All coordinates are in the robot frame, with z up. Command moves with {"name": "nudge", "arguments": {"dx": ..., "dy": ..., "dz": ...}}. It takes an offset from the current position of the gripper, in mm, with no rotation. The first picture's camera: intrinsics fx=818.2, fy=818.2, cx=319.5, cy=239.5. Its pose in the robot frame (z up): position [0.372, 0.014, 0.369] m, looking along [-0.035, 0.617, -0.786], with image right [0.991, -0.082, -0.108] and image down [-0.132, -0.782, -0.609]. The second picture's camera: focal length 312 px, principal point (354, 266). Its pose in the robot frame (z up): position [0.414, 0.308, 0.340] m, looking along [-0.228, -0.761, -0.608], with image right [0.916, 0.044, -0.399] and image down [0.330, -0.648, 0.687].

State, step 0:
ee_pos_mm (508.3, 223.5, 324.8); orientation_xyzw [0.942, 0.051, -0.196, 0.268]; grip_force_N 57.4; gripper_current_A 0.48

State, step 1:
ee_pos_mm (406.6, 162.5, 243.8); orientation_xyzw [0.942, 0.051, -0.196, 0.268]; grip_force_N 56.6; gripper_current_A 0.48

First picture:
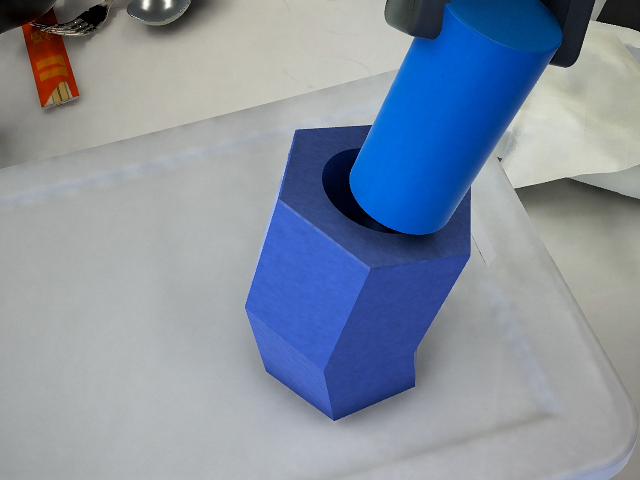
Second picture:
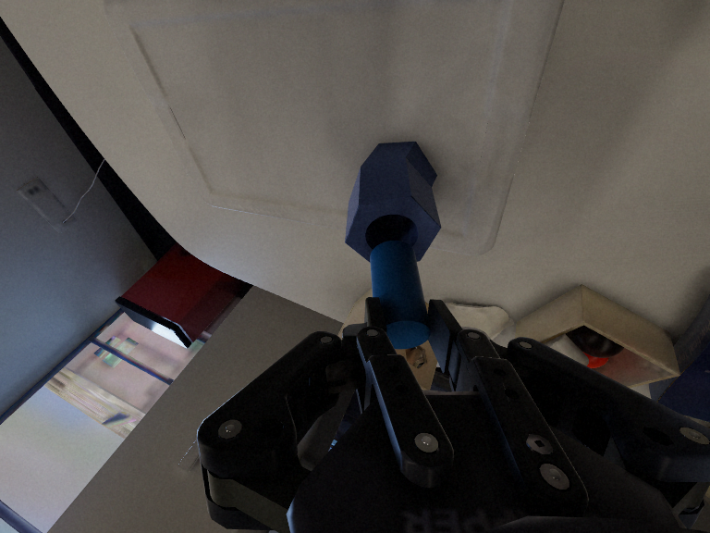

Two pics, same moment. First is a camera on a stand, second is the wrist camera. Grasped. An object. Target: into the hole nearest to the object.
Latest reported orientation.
[0.942, 0.051, -0.196, 0.268]

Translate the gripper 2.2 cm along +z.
{"name": "nudge", "arguments": {"dx": 0.0, "dy": 0.0, "dz": 22.0}}
